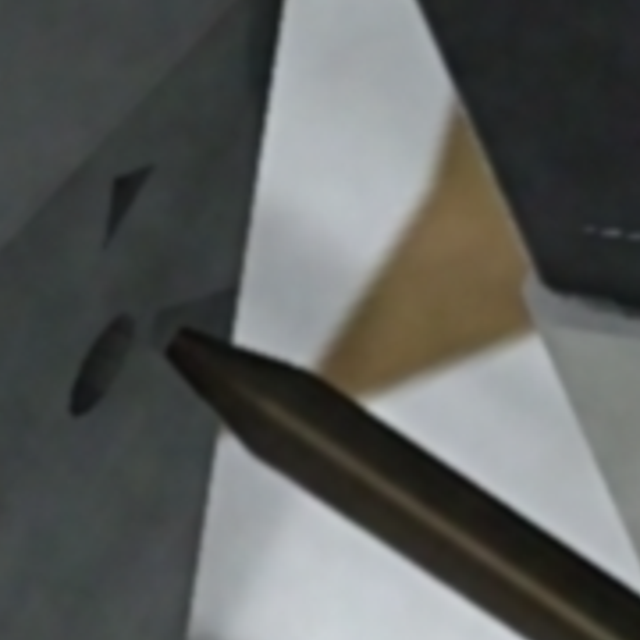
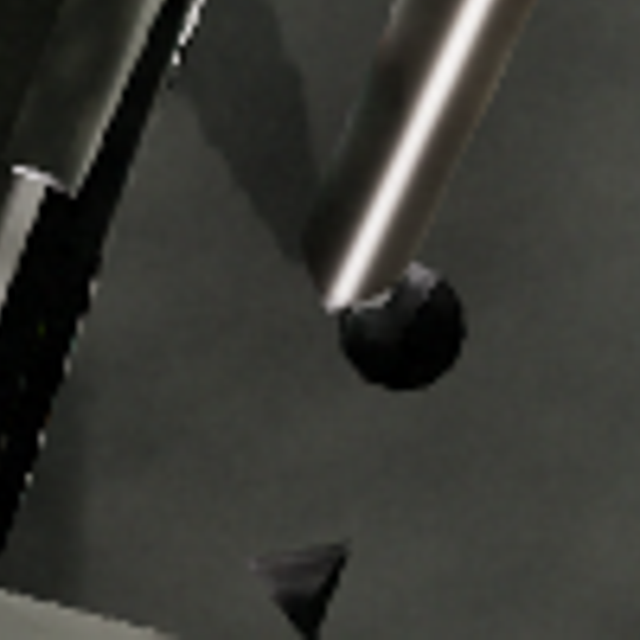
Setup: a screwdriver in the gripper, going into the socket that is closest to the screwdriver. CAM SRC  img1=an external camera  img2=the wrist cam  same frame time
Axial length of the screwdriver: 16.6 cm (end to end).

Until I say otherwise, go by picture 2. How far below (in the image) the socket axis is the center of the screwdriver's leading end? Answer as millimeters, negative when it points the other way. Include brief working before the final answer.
Leading end at (337, 290), socket at (402, 326)
Gap along the axis ≈ 2.2 mm
Pushed straight in, it lands at (332, 299)
Its miss has a component of 24.5 px up in the image
Scale that way ≈ 19.83 px/mm
Offset = 24.5 / 19.83 = 1.2 mm
=> -1.2
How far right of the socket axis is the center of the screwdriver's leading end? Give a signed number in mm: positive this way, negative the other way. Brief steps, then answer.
Leading end at (337, 290), socket at (402, 326)
Gap along the axis ≈ 2.2 mm
Pushed straight in, it lands at (332, 299)
Its miss has a component of 70.5 px left
Scale that way ≈ 19.42 px/mm
Offset = 70.5 / 19.42 = 3.6 mm
=> -3.6
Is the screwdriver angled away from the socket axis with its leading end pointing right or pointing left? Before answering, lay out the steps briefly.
Leading end at (337, 290)
30 mm back along its center line: (436, 65)
If it were straight, that would be at (404, 162)
The difference has a component of 28.5 px right
At about 22.04 px/mm, that's 28.5 / 22.04 = 1.3 mm
Its back end leans asin(1.3 / 30) = 2° that way, so its leading end points left
=> left
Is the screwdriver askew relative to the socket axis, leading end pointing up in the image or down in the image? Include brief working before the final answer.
Leading end at (337, 290)
30 mm back along its center line: (436, 65)
If it were straight, that would be at (404, 162)
The difference has a component of 100.2 px up in the image
At about 22.09 px/mm, that's 100.2 / 22.09 = 4.5 mm
Its back end leans asin(4.5 / 30) = 9° that way, so its leading end points down in the image
=> down
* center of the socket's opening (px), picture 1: (102, 364)
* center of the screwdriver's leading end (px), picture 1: (174, 341)
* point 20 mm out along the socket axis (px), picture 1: (411, 534)
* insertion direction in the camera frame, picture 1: [-0.83, -0.47, 0.29]
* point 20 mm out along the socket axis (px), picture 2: (450, 248)
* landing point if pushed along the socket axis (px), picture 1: (140, 323)
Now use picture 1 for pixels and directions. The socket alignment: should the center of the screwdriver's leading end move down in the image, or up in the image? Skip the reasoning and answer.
down
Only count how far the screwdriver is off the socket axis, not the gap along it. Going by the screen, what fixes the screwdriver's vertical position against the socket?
Bring it lower
